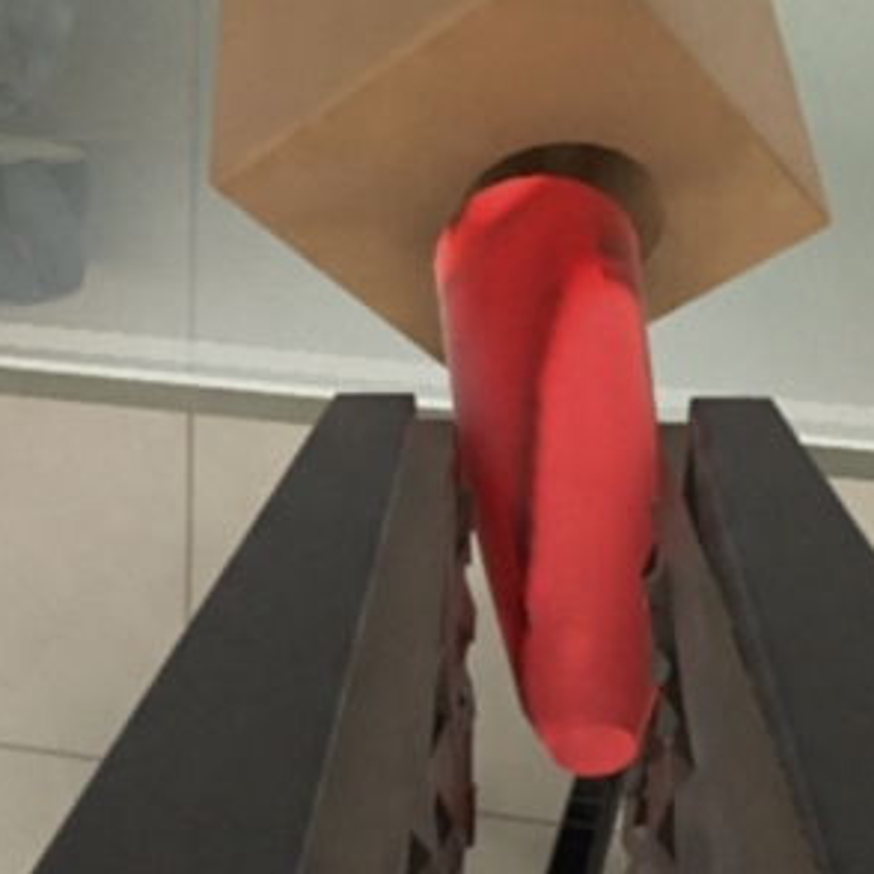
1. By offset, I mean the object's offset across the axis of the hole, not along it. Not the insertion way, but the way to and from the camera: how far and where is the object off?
3.1 mm too close to the camera

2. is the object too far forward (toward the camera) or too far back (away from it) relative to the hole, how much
too far forward, 3.1 mm

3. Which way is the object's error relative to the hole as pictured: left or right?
Left

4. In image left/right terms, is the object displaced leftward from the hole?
Yes

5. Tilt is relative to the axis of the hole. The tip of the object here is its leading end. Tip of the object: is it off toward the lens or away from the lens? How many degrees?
Away from the lens, 8°
